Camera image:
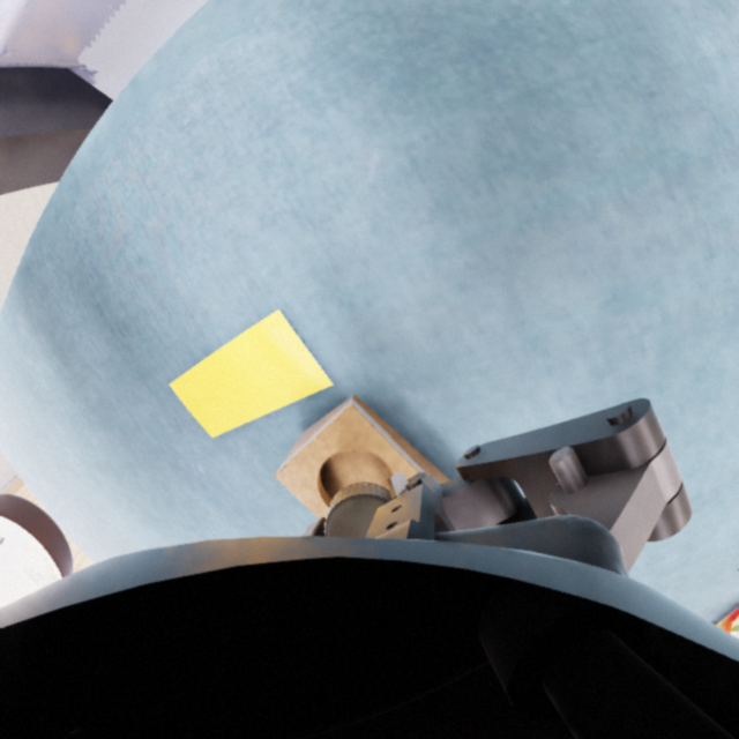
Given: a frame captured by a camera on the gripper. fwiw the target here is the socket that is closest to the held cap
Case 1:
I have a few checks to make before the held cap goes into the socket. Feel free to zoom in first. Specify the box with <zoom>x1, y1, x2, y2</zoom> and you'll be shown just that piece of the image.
<zoom>280, 390, 460, 570</zoom>
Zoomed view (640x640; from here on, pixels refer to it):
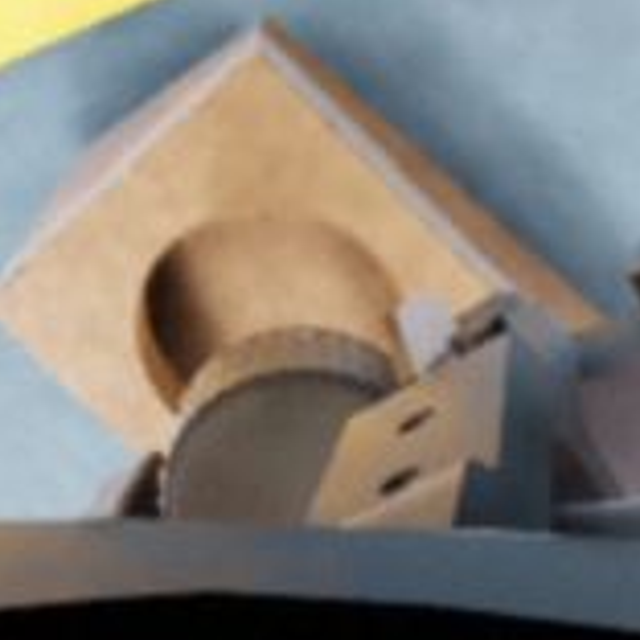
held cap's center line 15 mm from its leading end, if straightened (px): (309, 518)
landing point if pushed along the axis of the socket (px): (305, 363)
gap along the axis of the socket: 0.0273 m
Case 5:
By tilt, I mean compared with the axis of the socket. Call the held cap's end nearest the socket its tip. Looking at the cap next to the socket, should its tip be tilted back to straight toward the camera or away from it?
Its tip should be tilted back toward the camera.
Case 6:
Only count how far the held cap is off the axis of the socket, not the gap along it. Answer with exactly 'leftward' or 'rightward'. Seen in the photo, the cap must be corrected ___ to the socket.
leftward
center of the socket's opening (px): (272, 336)
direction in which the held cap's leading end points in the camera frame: [-0.02, 0.09, 1.00]
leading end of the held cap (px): (307, 455)
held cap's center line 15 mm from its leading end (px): (309, 498)
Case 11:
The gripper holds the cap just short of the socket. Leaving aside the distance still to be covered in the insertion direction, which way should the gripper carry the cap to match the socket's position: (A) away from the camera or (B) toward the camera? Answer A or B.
B
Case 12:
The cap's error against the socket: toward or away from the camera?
Away
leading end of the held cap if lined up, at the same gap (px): (268, 424)
